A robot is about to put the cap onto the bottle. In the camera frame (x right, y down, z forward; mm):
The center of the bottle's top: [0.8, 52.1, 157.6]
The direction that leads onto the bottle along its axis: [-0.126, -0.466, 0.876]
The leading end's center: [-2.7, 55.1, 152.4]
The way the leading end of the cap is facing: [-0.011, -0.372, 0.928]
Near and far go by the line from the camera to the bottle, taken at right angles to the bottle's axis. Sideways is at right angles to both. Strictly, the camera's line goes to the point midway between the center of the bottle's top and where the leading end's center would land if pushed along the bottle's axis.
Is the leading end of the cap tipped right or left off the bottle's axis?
right

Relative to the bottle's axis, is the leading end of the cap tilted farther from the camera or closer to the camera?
farther

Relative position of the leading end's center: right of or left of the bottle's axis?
left
